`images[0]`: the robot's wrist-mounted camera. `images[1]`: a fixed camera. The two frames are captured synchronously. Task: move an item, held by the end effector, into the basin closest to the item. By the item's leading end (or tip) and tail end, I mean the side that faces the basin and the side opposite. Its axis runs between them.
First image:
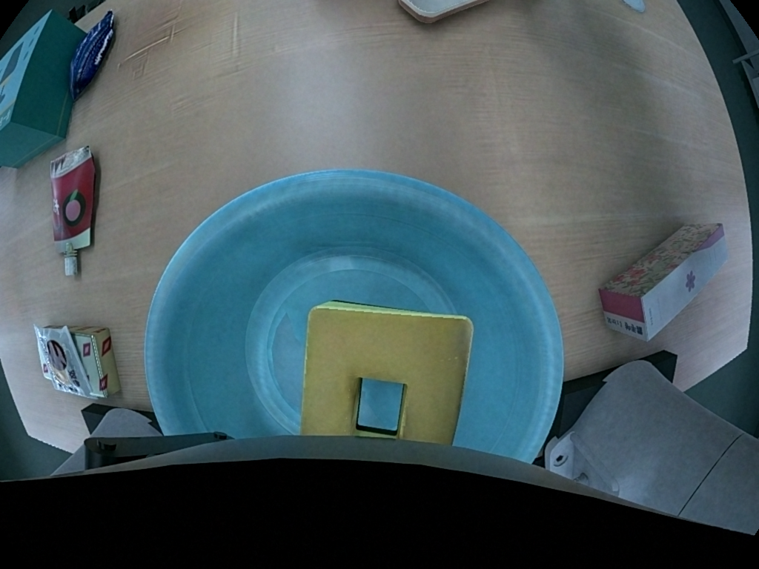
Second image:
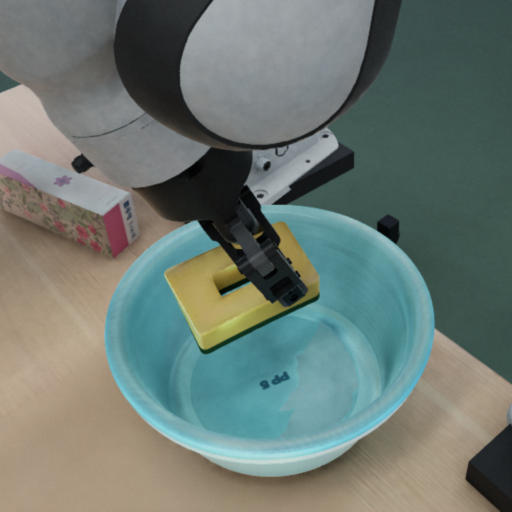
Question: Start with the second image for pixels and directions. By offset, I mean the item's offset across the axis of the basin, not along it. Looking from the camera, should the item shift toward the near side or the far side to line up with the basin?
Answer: Near side
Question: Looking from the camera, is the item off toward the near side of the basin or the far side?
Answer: Far side
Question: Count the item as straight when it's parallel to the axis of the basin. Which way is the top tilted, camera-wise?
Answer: Toward the camera.
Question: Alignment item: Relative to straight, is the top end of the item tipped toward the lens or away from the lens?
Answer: The top end is tipped 8.5° toward the lens.
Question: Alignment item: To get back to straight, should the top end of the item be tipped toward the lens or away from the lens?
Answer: The top end should be tipped 8.5° away from the lens.
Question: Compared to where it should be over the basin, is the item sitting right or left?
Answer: left
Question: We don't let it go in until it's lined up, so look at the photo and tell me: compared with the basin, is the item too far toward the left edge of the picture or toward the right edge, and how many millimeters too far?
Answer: Toward the left edge, 15.9 mm
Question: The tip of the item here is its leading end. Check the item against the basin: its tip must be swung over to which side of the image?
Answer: Left
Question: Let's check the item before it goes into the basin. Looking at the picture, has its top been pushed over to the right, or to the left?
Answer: Left
